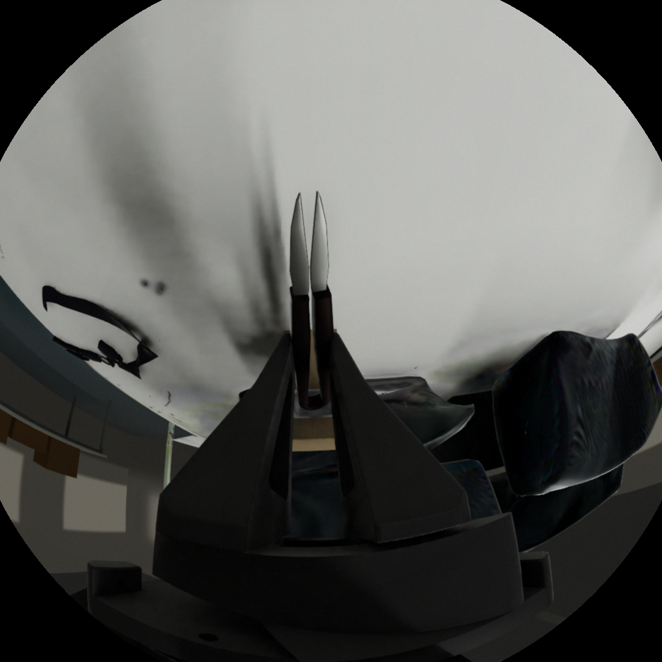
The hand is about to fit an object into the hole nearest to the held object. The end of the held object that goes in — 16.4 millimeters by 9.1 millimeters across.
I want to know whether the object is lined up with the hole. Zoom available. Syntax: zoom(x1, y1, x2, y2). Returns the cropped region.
zoom(230, 310, 370, 450)
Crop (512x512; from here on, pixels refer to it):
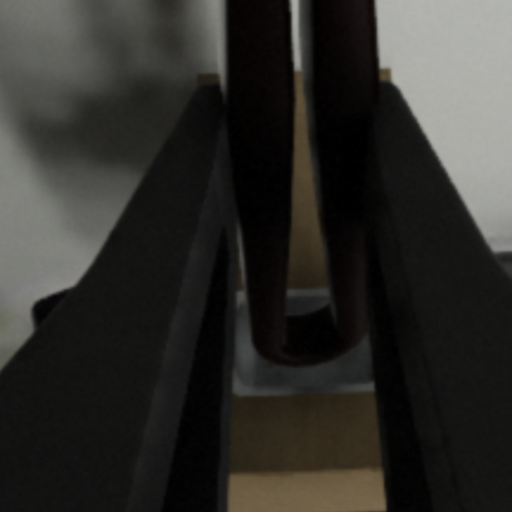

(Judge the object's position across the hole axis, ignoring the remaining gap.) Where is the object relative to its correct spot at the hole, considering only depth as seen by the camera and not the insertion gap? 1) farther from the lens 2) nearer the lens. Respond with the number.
2

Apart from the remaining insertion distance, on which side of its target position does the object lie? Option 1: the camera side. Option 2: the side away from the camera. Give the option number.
1

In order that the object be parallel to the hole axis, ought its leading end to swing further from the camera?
Yes

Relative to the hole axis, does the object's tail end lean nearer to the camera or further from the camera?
Further

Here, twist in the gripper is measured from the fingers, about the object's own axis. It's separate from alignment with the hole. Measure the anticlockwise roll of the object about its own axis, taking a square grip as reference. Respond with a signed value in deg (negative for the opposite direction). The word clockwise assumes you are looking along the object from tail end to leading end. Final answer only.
10

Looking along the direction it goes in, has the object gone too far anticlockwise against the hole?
Yes

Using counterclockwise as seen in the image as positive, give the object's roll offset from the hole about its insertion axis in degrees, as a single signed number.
9

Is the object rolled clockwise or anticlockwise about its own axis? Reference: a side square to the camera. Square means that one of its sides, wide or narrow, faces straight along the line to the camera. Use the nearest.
Anticlockwise

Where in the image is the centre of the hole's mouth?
(307, 340)

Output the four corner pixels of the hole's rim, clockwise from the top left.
(235, 298), (376, 293), (383, 382), (236, 388)

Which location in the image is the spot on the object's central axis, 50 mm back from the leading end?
(298, 112)

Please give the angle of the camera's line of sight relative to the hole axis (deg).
20°

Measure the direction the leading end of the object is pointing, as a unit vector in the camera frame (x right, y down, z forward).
[-0.03, 0.72, 0.69]

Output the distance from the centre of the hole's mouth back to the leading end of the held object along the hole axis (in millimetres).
4 mm

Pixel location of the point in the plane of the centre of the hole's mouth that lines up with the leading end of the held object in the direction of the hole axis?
(309, 355)
